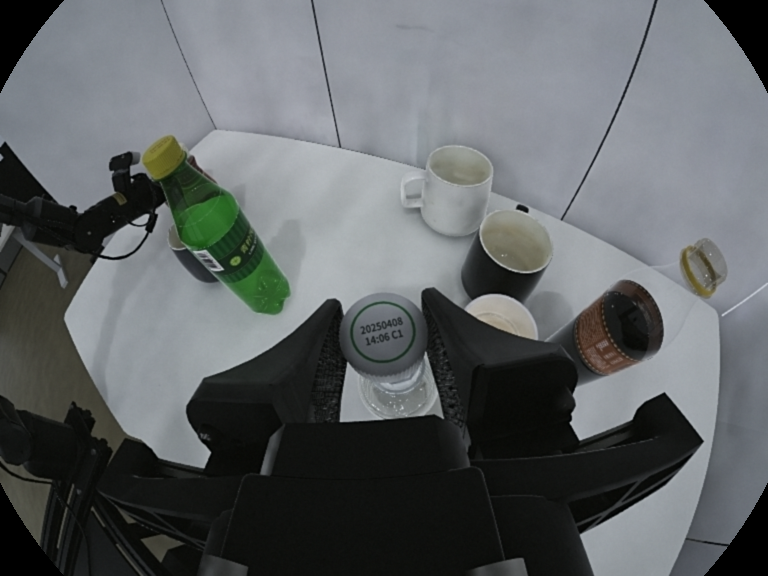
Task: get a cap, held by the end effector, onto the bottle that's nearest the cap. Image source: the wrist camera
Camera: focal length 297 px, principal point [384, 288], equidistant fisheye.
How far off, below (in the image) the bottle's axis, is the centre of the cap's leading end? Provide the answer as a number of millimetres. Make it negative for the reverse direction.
2.4
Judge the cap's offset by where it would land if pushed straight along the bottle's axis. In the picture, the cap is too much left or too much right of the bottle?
Too much left
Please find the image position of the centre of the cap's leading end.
[385, 343]
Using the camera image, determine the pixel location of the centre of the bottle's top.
[395, 359]
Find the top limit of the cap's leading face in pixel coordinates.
[385, 305]
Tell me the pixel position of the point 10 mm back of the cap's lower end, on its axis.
[383, 335]
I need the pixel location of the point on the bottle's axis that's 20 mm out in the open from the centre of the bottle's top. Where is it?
[394, 348]
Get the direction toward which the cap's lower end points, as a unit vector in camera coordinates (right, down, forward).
[0.07, 0.46, 0.89]
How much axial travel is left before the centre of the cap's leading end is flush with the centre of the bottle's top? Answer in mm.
Unclear from nearly end-on: about 28 to 44 mm. A look from the side would settle it.
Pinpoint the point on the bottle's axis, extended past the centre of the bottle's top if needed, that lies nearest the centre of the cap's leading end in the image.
[392, 337]
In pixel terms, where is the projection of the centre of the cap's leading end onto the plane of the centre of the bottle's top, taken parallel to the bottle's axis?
[389, 364]
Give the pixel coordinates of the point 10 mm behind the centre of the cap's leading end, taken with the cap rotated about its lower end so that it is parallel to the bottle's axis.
[383, 335]
